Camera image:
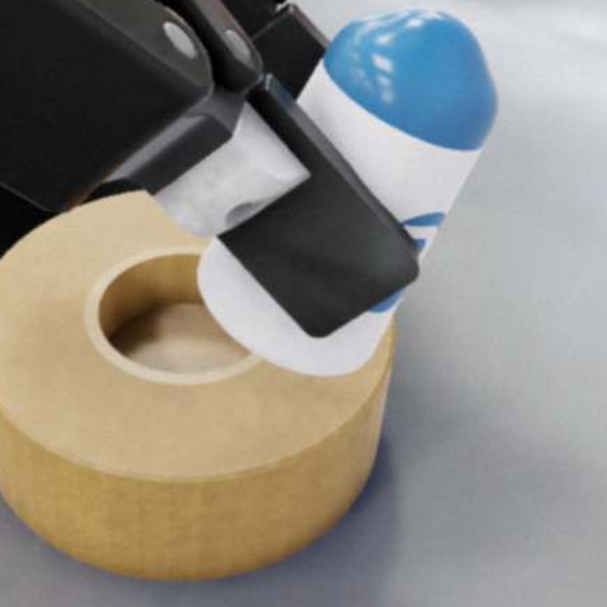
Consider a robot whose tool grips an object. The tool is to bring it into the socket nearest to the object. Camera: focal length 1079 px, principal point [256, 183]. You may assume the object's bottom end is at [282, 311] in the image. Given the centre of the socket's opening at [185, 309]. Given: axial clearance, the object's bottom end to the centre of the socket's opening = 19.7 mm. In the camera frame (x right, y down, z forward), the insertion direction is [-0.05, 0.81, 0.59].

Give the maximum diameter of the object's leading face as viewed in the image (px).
193
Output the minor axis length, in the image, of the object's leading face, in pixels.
102
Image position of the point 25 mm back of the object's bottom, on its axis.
[345, 201]
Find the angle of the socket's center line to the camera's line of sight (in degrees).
47.2
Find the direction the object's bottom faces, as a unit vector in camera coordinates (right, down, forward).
[-0.41, 0.79, 0.45]
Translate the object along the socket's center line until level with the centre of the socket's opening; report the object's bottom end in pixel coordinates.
[275, 388]
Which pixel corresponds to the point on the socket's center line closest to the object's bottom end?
[187, 234]
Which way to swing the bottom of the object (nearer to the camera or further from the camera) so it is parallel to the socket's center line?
Further
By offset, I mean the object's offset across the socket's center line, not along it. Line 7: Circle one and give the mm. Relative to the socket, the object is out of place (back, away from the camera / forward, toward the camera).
Forward, toward the camera, 20.5 mm
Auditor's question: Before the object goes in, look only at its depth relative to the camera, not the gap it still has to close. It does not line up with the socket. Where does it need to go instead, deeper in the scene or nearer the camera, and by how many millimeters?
Deeper in the scene, 20.5 mm
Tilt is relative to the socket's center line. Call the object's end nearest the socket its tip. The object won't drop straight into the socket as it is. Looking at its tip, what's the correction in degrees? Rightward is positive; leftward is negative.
+21.3°
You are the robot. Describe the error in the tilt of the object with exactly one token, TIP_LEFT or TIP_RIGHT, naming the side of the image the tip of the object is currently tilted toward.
TIP_LEFT
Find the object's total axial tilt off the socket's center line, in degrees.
22.4
